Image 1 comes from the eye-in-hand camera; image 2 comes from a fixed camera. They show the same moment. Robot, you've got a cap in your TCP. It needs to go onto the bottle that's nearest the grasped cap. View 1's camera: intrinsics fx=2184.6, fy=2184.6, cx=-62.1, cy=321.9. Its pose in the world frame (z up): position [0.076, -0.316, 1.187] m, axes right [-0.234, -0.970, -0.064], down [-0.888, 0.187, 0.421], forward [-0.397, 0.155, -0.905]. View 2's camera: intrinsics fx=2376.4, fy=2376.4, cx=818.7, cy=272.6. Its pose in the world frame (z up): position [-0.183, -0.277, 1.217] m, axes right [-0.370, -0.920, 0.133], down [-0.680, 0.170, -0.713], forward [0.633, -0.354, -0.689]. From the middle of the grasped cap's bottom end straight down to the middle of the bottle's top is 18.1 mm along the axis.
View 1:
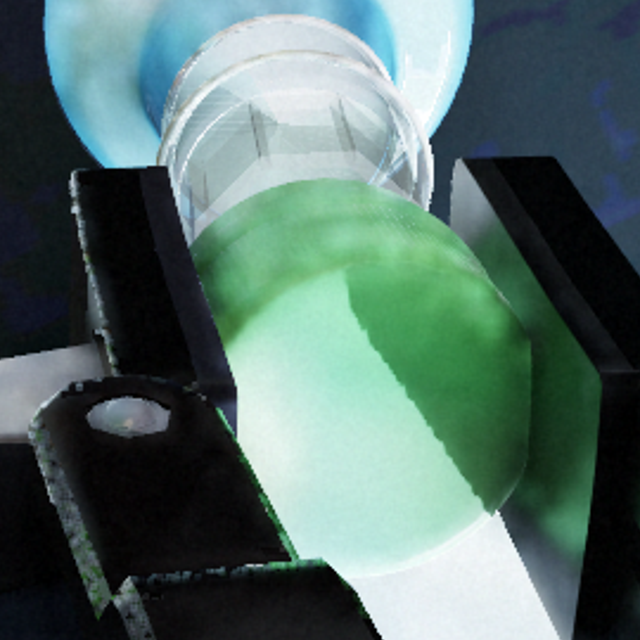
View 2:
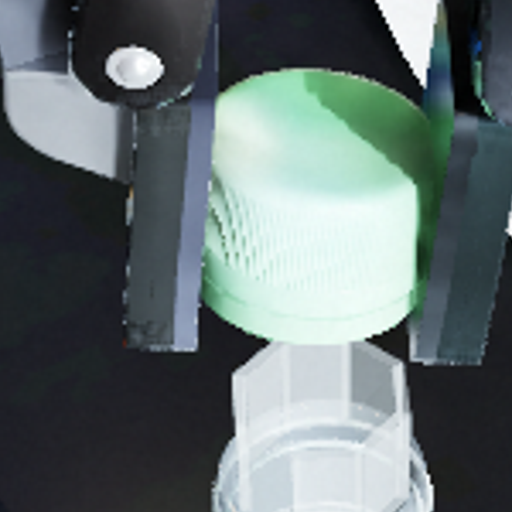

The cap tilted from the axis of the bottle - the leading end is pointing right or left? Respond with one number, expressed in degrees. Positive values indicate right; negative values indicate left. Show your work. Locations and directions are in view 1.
Leading end at (316, 332)
10 mm back along its center line: (342, 377)
If it were straight, that would be at (328, 390)
The difference has a component of 15.9 px right
At about 13.82 px/mm, that's 15.9 / 13.82 = 1.2 mm
Its rear end leans asin(1.2 / 10) = 7° that way, so its leading end points left
So: -7

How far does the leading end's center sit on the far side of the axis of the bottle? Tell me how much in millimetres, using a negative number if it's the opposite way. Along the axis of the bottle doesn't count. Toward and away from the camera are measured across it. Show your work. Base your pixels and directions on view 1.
View 1: leading end at (316, 332), bottle at (310, 259)
View 2: leading end at (307, 271), bottle at (321, 394)
Let g be the gap along the axis, d the offset away from view 1's camera, and s the offset to the right in view 1
s ≈ -0.8 mm
In view 1 it looks 5.6 mm out along the axis: 0.4 g + 0.91 d = 5.6
In view 2 it looks 13.4 mm out along the axis: 0.68 g - 0.71 d + 0.19 s = 13.4
Solving: g = 18.1 mm, d = -1.8 mm
So: -1.8

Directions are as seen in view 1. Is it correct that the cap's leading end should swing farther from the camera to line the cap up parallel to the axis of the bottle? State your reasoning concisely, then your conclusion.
If it were straight, the cap would be seen about 26° from end-on
It's seen about 23° from end-on
Its rear end leans 26 - 23 = 3° closer to the camera, so its leading end points farther from the camera
So: no
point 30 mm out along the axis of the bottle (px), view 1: (347, 421)
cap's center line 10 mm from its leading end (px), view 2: (315, 198)
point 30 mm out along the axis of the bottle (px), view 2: (318, 201)
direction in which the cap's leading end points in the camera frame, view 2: [-0.21, 0.78, 0.60]
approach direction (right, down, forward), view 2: [-0.13, 0.71, 0.69]
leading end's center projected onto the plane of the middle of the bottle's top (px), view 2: (309, 384)
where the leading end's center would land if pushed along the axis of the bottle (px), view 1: (296, 241)

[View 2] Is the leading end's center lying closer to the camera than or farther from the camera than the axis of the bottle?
farther
